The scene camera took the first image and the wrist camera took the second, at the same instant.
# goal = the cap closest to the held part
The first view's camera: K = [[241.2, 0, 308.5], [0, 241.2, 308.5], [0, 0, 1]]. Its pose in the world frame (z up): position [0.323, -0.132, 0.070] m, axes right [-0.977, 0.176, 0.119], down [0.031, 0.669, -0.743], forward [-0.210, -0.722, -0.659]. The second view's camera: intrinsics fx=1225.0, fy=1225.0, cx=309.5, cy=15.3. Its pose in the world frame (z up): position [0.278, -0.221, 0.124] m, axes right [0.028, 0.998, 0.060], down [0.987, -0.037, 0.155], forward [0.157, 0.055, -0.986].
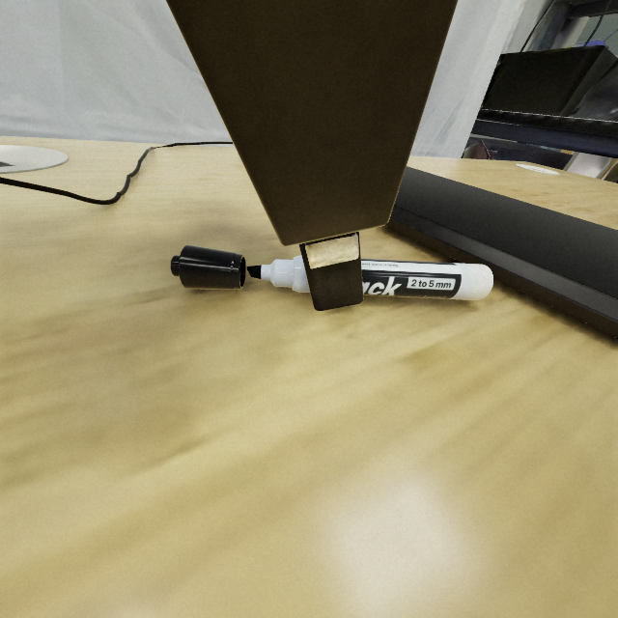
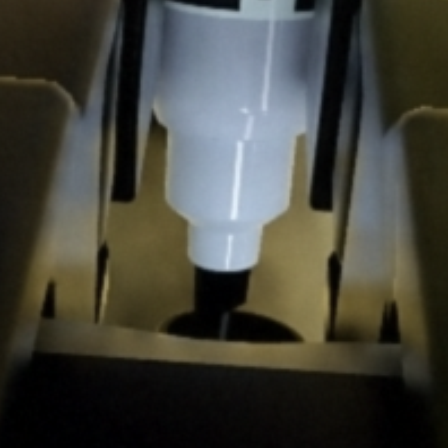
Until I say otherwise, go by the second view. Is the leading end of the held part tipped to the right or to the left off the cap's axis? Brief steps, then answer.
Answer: Leading end at (209, 323)
20 mm back along its center line: (223, 127)
If it were straight, that would be at (235, 128)
The difference has a component of 12.2 px to the left
At about 10.4 px/mm, that's 12.2 / 10.4 = 1.2 mm
Its rear end leans asin(1.2 / 20) = 3° that way, so its leading end points to the right
Final answer: Right

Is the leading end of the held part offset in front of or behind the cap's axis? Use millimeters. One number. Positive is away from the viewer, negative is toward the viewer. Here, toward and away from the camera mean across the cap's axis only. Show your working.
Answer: The second view: leading end at (209, 323), cap at (232, 337)
The first view: leading end at (246, 270), cap at (242, 272)
Let g be the gap along the axis, d the offset away from the second view's camera, and s the offset to the right in the second view
s ≈ -2.4 mm
In the second view it looks 1.1 mm out along the axis: 0.92 g + 0.4 d = 1.1
In the first view it looks -1.0 mm across the axis (down is positive): 0.85 d + 0.52 s = -1.0
Solving: g = 1.1 mm, d = 0.3 mm
Final answer: 0.3
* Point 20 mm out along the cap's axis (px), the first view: (288, 276)
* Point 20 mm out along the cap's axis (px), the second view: (259, 142)
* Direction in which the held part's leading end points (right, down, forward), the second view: [-0.08, 0.98, 0.17]
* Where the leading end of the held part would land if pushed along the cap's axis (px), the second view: (208, 333)
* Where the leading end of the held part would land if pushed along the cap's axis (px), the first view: (243, 269)
